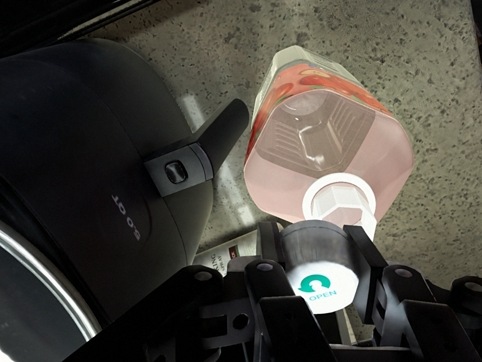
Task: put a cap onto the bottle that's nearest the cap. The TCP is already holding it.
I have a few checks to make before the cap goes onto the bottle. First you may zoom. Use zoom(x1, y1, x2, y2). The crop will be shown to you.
zoom(200, 80, 410, 290)
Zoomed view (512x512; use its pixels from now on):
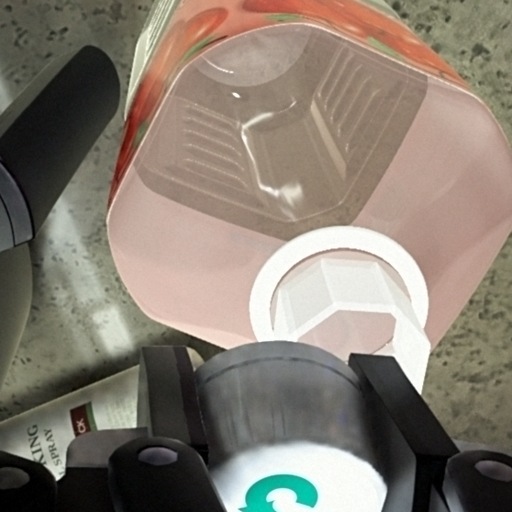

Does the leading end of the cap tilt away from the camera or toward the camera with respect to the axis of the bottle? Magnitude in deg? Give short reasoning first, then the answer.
If it were straight, the cap would be seen about 34° from end-on
It's seen about 46° from end-on
Its tail end leans 46 - 34 = 12° away from the camera, so its leading end points toward the camera
Final answer: toward, 12°

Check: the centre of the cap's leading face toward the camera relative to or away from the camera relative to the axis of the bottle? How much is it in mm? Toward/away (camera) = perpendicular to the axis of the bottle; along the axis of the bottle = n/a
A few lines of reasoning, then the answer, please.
Leading end at (269, 410), bottle at (355, 365)
Gap along the axis ≈ 6.6 mm
Pushed straight on, it lands at (265, 389)
Its miss has a component of 4.2 px away from the camera
Scale that way ≈ 5.04 px/mm
Offset = 4.2 / 5.04 = 0.8 mm
Final answer: away, 0.8 mm
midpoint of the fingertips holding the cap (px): (261, 404)
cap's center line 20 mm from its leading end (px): (284, 507)
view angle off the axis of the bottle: 32°
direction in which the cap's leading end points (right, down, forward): [0.03, -0.59, 0.81]
